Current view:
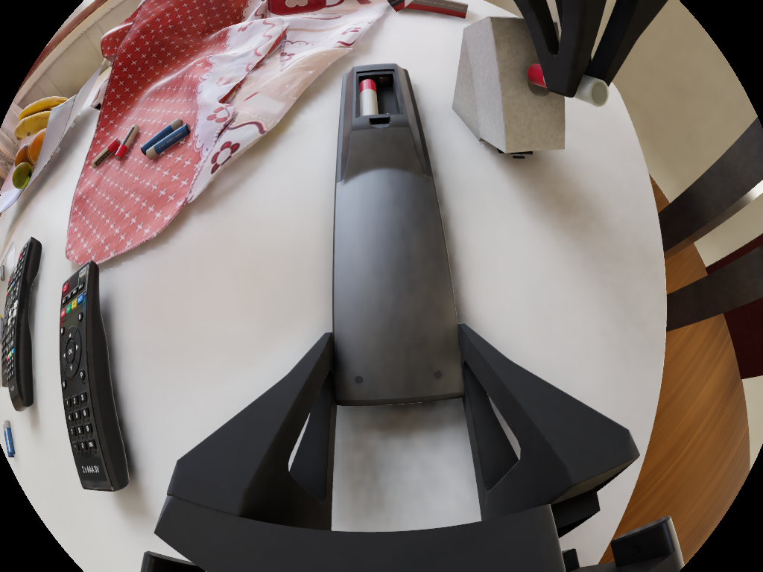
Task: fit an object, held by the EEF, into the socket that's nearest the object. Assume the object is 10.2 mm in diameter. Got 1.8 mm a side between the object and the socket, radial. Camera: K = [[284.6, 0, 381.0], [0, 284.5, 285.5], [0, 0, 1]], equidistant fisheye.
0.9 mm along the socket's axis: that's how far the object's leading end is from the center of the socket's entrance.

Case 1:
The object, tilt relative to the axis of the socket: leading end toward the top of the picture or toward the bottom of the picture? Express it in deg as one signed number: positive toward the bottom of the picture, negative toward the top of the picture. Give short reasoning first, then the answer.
Leading end at (535, 73)
30 mm back along its center line: (575, 85)
If it were straight, that would be at (573, 77)
The difference has a component of 7.1 px toward the bottom of the picture
At about 2.48 px/mm, that's 7.1 / 2.48 = 2.9 mm
Its back end leans asin(2.9 / 30) = 6° that way, so its leading end points toward the top of the picture
=> -6
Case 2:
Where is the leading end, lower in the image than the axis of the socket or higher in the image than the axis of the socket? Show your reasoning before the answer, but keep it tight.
Leading end at (535, 73), socket at (540, 82)
Gap along the axis ≈ 0.9 mm
Pushed straight in, it lands at (534, 73)
Its miss has a component of 8.6 px toward the top of the picture
Scale that way ≈ 2.0 px/mm
Offset = 8.6 / 2.0 = 4.3 mm
=> higher
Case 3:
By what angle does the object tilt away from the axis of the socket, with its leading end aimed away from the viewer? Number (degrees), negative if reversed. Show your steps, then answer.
If it were straight, the object would be seen about 30° from end-on
It's seen about 32° from end-on
Its back end leans 32 - 30 = 2° away from the viewer, so its leading end points toward the viewer
=> -2
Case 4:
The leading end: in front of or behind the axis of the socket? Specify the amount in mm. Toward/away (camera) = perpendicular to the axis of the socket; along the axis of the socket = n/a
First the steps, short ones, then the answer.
Leading end at (535, 73), socket at (540, 82)
Gap along the axis ≈ 0.9 mm
Pushed straight in, it lands at (534, 73)
Its miss has a component of 5.7 px toward the viewer
Scale that way ≈ 1.81 px/mm
Offset = 5.7 / 1.81 = 3.1 mm
=> in front, 3.1 mm
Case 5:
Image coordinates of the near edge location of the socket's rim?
(527, 81)
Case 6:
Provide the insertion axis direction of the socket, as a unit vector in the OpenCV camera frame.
[-0.03, -0.65, 0.76]
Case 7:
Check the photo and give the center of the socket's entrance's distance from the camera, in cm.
15.0 cm
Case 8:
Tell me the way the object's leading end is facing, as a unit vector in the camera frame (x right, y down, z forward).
[-0.08, -0.71, 0.70]
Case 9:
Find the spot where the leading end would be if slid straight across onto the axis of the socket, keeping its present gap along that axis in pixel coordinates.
(541, 83)
